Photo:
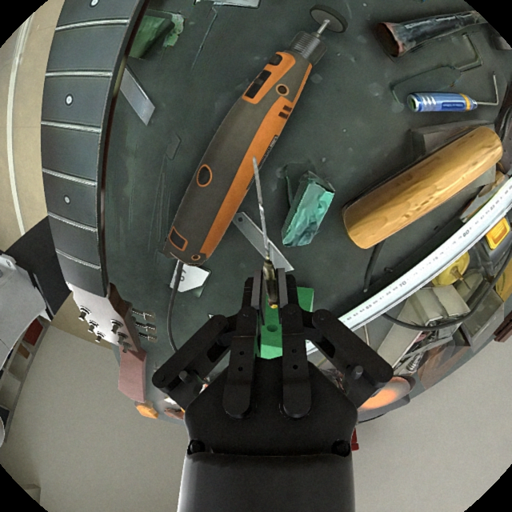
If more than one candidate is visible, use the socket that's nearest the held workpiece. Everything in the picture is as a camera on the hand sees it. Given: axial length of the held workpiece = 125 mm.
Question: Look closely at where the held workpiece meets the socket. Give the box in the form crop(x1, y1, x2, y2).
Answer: crop(220, 260, 320, 360)
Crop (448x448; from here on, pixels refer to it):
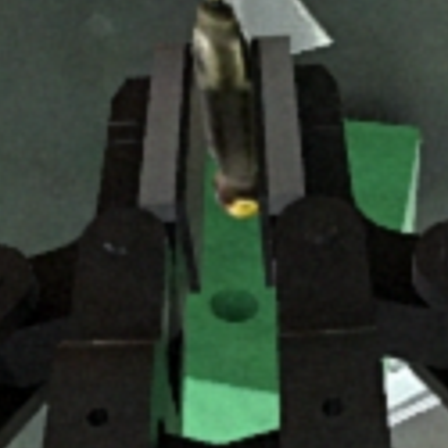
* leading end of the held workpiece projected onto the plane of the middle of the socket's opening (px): [250, 303]

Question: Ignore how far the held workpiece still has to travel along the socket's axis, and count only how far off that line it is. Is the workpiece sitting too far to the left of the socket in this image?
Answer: No

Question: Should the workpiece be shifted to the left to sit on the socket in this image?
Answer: Yes
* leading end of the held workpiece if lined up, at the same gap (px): [222, 206]
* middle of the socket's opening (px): [234, 305]
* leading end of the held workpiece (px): [240, 204]
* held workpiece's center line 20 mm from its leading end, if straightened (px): [233, 130]
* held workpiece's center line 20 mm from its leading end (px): [232, 136]

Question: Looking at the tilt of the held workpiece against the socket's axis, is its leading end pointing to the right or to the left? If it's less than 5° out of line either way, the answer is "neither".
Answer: neither

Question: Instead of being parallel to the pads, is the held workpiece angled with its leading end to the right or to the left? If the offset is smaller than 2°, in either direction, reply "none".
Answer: none
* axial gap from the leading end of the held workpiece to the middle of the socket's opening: 32.3 mm

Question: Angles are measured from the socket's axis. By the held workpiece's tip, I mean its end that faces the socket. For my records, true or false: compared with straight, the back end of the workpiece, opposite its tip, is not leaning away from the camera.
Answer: True

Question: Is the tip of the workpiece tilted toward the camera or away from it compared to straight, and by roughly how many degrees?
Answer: Away from the camera, 4°
